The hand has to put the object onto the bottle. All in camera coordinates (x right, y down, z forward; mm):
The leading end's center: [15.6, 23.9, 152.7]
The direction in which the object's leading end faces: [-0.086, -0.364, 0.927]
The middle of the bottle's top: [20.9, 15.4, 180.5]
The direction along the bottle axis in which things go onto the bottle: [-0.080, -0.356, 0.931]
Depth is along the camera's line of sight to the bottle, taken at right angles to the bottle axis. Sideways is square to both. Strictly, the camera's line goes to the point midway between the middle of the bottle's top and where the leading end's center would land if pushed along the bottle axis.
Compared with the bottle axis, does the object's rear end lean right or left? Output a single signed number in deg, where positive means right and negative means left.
0
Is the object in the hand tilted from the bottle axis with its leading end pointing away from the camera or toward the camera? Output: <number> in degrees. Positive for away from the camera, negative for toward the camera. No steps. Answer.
-1
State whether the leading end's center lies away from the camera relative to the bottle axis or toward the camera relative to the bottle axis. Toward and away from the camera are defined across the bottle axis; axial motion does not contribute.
Toward
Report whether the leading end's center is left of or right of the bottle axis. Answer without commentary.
Left
